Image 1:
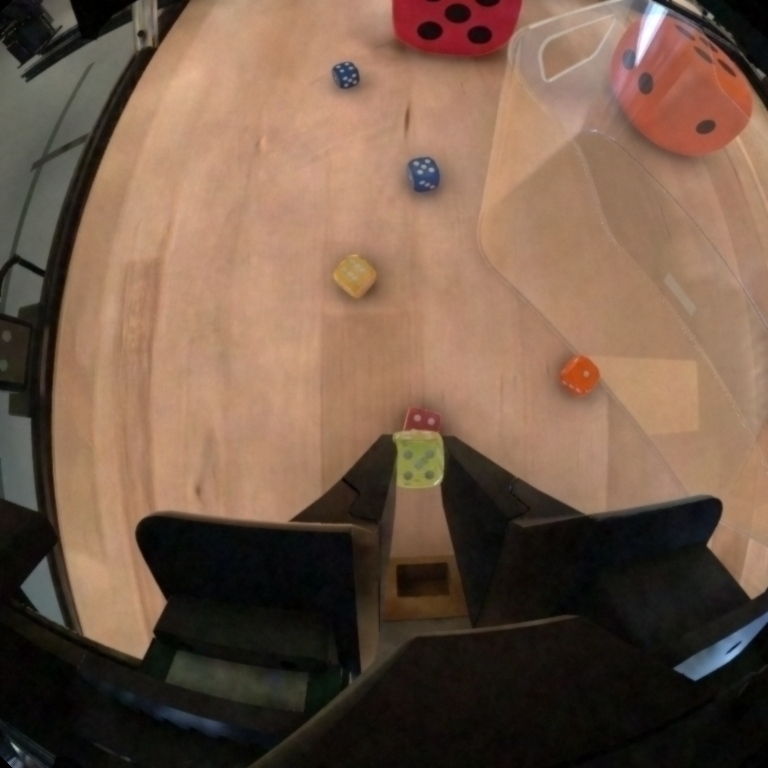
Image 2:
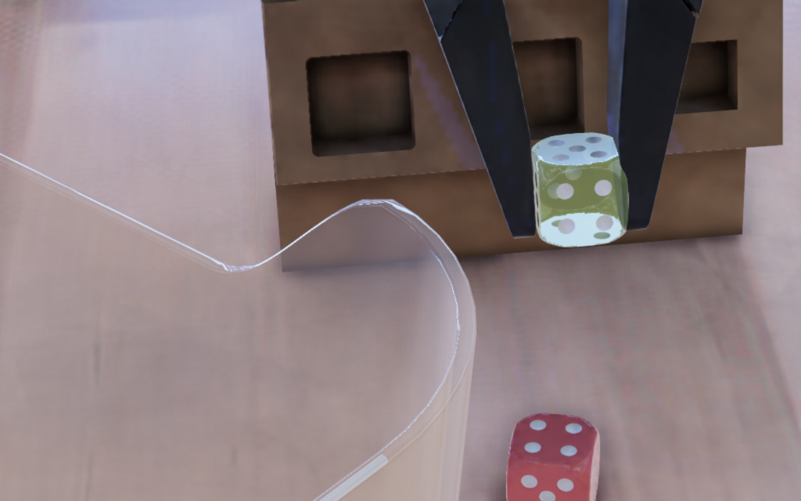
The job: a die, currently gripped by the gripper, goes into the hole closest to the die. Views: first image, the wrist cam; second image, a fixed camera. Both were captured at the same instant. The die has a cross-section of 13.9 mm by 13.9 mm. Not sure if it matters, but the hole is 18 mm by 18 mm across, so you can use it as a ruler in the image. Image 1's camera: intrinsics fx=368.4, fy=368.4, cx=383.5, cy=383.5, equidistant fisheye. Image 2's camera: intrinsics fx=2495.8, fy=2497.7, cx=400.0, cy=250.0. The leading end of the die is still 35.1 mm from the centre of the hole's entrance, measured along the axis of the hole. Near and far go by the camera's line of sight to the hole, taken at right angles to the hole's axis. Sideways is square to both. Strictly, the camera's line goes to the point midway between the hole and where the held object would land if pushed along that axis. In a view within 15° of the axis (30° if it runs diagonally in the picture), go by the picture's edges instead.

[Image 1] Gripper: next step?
Tilt the die's tail end 3° towards the camera, pivoting on its leading end. Move the die 2.3 mm right and 2.5 mm towards the camera. Then slide it straight in.
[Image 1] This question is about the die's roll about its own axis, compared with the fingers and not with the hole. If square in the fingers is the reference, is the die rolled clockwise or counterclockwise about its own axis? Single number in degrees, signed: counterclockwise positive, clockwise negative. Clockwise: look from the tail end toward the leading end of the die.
-1
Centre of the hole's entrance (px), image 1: (423, 579)
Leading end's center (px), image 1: (416, 480)
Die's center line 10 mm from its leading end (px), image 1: (416, 447)
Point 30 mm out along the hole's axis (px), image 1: (424, 499)
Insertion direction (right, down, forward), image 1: [0.04, 0.99, 0.14]
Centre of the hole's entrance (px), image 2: (531, 90)
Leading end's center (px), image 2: (573, 172)
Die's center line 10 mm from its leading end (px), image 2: (581, 197)
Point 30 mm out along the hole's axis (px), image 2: (555, 147)
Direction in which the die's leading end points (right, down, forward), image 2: [-0.06, -0.42, 0.91]
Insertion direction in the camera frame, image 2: [-0.08, -0.36, 0.93]
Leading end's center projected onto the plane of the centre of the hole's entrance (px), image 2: (544, 104)
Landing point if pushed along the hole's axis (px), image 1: (417, 574)
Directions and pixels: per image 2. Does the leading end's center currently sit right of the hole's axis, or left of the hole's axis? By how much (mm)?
Right, 1.1 mm
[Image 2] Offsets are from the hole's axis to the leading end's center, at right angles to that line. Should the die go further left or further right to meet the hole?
left
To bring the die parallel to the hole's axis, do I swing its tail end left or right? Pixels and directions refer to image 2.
Right
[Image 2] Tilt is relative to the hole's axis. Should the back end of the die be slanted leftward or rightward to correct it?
It should be slanted rightward.
